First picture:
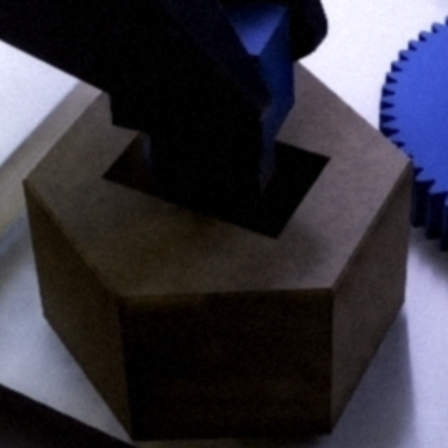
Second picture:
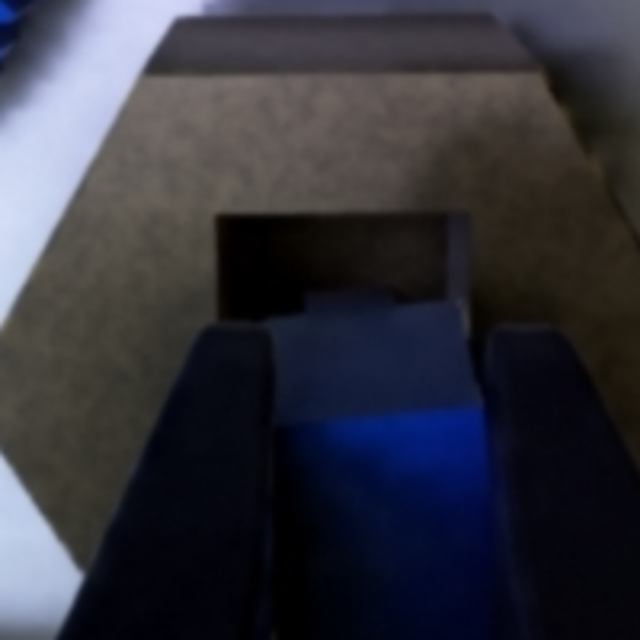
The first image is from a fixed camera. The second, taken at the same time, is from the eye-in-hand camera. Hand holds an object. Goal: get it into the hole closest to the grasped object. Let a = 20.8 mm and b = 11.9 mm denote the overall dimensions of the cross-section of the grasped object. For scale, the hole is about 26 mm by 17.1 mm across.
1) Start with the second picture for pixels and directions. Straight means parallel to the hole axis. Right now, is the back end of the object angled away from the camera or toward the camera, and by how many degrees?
Away from the camera, 2 degrees
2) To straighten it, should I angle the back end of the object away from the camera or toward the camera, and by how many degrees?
Toward the camera, 2 degrees
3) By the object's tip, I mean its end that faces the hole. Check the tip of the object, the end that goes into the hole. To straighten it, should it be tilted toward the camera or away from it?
Away from it
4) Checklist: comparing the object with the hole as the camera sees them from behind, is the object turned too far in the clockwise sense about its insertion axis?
No
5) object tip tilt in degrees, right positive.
2
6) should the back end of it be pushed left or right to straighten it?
right
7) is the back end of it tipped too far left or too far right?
left
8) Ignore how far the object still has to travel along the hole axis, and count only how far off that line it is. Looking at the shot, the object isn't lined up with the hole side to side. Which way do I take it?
Left
